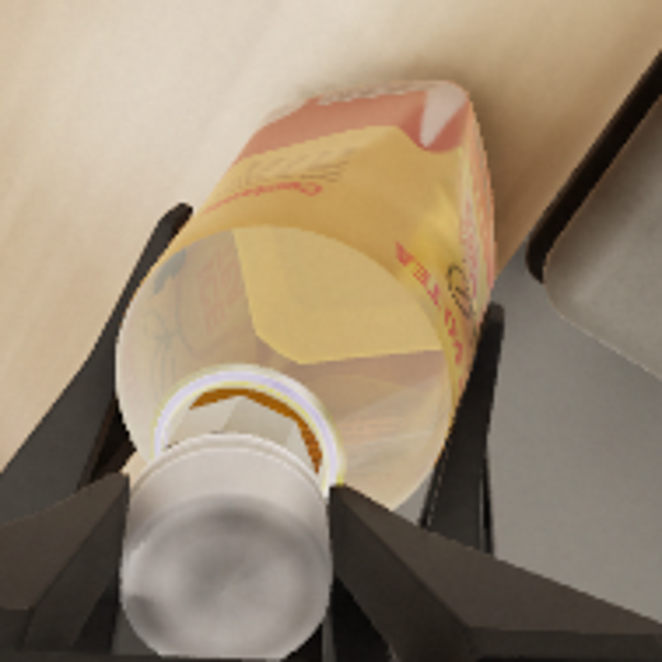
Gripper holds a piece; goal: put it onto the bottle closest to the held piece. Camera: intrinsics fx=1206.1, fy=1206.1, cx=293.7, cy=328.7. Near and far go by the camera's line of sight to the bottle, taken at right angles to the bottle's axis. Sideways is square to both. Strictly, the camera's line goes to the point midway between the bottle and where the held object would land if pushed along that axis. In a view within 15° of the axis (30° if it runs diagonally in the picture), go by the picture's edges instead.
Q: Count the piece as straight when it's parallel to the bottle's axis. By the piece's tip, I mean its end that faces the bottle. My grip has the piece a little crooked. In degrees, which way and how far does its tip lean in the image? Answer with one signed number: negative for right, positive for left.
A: 13°
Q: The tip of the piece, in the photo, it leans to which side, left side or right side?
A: left
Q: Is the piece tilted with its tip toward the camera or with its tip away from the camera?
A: It's tilted 7° with its tip away from the camera.
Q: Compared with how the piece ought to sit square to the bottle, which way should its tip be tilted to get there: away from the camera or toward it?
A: Toward it
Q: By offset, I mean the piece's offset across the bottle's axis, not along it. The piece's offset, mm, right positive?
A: 2 mm
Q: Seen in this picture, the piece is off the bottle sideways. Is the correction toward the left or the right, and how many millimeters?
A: Toward the left, 2 mm
